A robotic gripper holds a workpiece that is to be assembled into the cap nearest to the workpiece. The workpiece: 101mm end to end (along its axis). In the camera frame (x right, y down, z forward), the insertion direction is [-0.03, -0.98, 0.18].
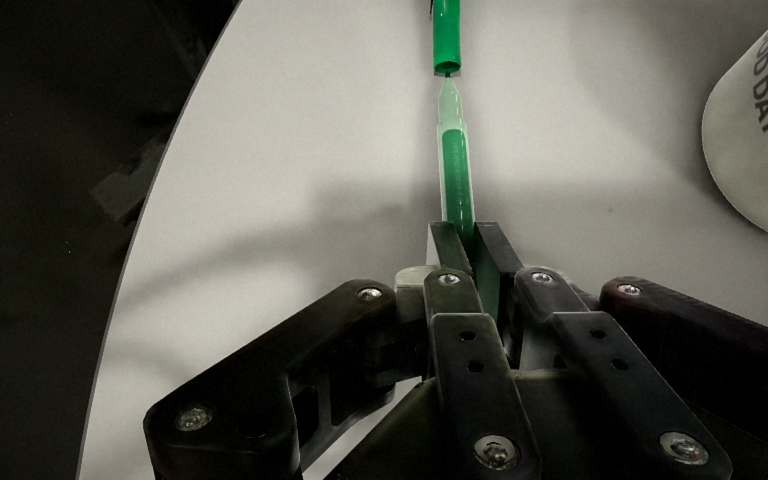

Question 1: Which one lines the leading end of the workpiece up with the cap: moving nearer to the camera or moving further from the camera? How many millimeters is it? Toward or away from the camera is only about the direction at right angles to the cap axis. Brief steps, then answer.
Leading end at [447, 69], cap at [447, 67]
Gap along the axis ≈ 0.3 mm
Pushed straight in, it lands at [447, 68]
Its miss has a component of 1.0 px further from the camera
Scale that way ≈ 1.3 px/mm
Offset = 1.0 / 1.3 = 0.8 mm
So: 0.8 mm nearer

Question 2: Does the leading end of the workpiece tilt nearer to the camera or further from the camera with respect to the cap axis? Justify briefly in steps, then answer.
If it were straight, the workpiece would be seen about 63° from end-on
It's seen about 49° from end-on
Its back end leans 63 - 49 = 14° nearer to the camera, so its leading end points further from the camera
So: further

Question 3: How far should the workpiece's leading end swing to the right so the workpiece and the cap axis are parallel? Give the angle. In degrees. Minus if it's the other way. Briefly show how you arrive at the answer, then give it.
Leading end at [447, 69]
50 mm back along its center line: [456, 188]
If it were straight, that would be at [454, 201]
The difference has a component of 2.8 px to the right
At about 2.97 px/mm, that's 2.8 / 2.97 = 0.9 mm
Its back end leans asin(0.9 / 50) = 1° that way, so its leading end points to the left
So: +1

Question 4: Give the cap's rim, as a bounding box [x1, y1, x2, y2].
[435, 61, 459, 73]

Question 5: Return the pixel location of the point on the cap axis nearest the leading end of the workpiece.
[447, 68]

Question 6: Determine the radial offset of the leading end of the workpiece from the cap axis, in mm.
0.8
